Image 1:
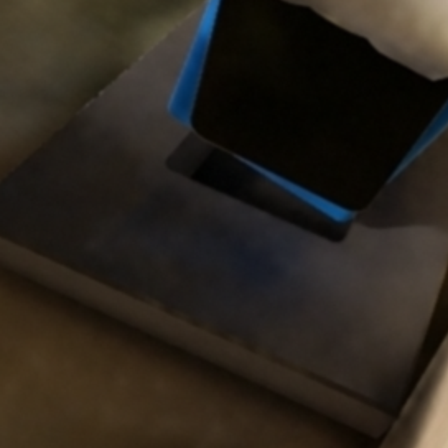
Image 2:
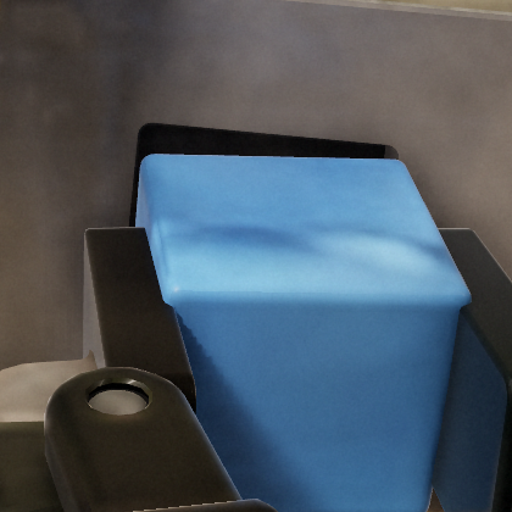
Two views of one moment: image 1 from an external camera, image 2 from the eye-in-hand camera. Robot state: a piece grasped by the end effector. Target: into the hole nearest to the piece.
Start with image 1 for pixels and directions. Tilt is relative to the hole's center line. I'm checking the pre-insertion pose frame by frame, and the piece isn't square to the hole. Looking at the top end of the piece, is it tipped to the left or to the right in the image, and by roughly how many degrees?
To the right, about 19°

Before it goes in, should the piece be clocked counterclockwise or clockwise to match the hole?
clockwise

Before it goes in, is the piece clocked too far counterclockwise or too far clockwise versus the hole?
counterclockwise
